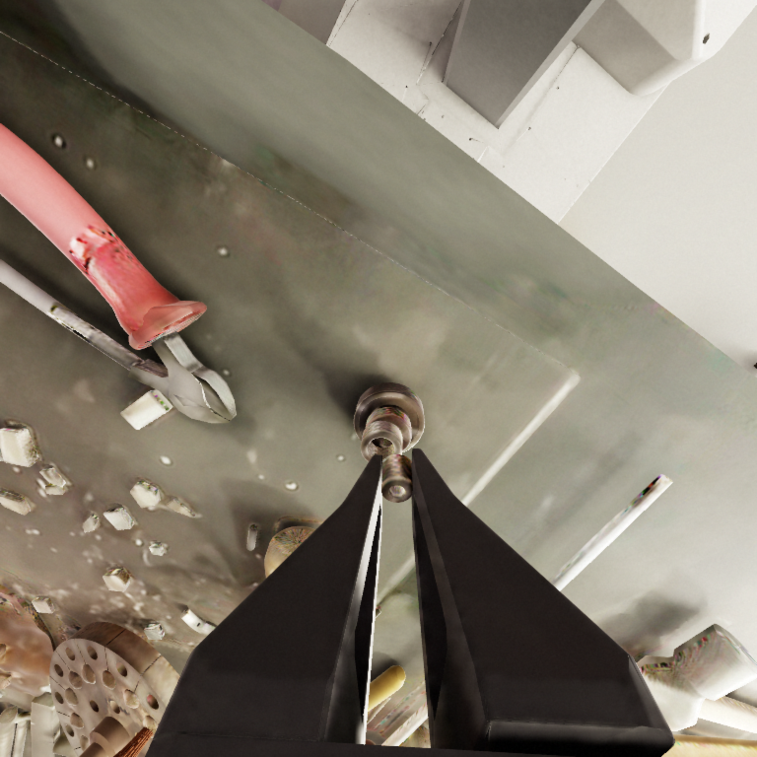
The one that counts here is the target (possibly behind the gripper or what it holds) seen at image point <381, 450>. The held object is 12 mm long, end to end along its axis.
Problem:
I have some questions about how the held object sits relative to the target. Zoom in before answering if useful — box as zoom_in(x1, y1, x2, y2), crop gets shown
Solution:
zoom_in(330, 400, 460, 530)
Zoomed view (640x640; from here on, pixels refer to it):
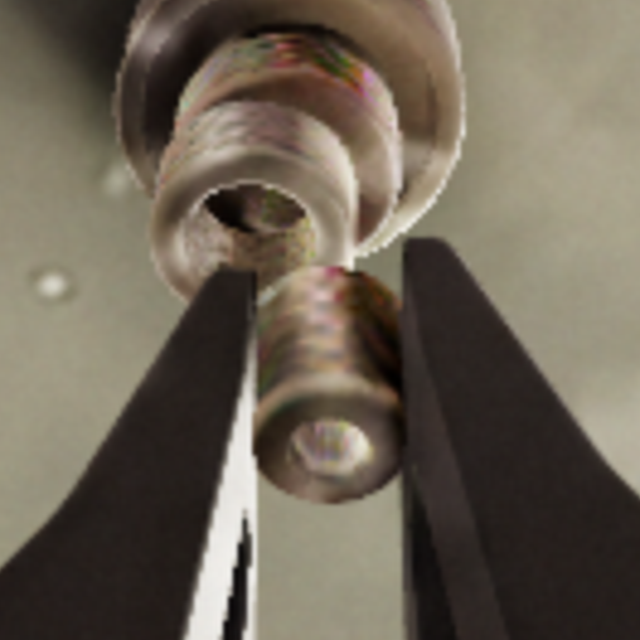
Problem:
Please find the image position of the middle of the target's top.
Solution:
[251, 245]
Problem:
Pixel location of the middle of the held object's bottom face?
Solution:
[328, 318]
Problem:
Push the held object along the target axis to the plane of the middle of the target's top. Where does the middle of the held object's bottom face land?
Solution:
[328, 268]
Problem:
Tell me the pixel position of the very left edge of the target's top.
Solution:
[146, 239]
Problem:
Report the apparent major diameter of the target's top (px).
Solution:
209
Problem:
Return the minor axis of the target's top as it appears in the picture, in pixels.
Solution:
176
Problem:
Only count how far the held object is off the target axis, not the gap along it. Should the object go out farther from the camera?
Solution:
No
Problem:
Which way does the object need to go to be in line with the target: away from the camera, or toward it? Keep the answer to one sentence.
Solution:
It needs to go toward the camera.
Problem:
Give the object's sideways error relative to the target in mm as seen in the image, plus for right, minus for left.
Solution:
+6 mm
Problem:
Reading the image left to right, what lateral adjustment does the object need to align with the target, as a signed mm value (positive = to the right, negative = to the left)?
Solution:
-6 mm
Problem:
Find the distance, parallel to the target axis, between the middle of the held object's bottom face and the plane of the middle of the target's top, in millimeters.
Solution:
6 mm
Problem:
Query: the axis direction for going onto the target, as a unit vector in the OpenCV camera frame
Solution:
[0.06, -0.37, 0.93]
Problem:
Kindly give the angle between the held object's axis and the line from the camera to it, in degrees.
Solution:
43
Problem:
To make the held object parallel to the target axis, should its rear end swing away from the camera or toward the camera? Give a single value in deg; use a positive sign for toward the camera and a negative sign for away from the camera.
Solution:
7
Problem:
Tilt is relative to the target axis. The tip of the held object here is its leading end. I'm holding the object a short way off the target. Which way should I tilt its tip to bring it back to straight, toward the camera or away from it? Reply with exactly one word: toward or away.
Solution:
away
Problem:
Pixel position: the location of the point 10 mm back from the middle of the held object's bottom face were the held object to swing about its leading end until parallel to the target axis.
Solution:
[327, 410]
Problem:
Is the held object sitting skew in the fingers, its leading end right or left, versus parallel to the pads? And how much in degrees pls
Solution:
0 degrees
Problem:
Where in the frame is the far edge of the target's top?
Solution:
[248, 332]
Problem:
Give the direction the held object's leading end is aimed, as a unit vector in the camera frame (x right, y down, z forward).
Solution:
[0.04, -0.48, 0.88]
